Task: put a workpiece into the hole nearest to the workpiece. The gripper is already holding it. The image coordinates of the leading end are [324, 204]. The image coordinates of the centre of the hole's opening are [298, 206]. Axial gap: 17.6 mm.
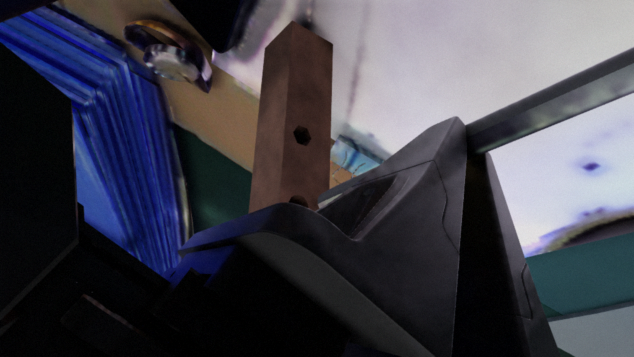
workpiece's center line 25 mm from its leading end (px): [363, 187]
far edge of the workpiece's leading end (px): [332, 201]
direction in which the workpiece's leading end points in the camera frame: [-0.58, 0.31, 0.75]
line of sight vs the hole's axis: 37 deg
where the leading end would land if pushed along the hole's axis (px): [301, 211]
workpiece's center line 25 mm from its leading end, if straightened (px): [366, 192]
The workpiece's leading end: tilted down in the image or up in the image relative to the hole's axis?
down
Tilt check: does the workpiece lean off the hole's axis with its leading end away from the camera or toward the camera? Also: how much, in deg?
away, 1 deg
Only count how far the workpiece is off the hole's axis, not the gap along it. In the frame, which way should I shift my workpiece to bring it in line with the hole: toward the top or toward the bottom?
top
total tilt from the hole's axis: 5 deg
